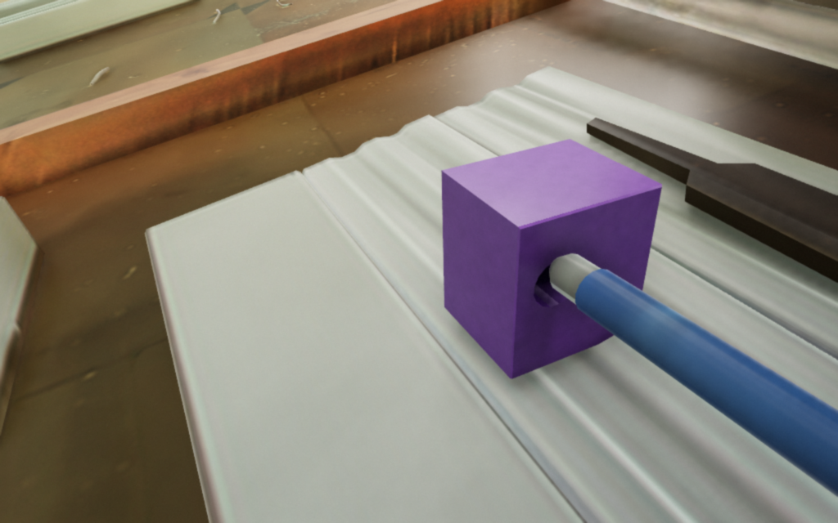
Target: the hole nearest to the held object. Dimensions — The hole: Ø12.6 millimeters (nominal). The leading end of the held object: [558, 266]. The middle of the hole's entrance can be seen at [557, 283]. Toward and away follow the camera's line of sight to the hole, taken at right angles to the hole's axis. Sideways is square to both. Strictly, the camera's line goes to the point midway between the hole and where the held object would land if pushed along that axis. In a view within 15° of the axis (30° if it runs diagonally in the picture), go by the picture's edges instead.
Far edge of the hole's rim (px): [571, 293]
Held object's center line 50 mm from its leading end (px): [758, 399]
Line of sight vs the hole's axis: 51°
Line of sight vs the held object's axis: 47°
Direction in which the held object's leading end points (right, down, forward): [-0.44, -0.40, 0.81]
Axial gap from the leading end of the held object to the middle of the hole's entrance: 2.1 mm
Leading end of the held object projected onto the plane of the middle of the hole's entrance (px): [552, 262]
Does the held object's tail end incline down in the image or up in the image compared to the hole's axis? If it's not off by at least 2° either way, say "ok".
Up
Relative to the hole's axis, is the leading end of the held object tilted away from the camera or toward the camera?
Away
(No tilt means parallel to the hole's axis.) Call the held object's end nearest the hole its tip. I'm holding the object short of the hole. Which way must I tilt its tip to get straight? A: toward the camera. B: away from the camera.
A
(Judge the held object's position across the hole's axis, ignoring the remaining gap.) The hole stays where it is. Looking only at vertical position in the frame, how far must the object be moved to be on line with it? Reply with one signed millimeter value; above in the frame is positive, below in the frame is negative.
-3.1 mm
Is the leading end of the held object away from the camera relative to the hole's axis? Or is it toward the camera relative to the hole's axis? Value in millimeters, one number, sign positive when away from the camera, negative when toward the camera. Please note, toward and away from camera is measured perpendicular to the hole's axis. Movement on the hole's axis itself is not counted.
-5.6
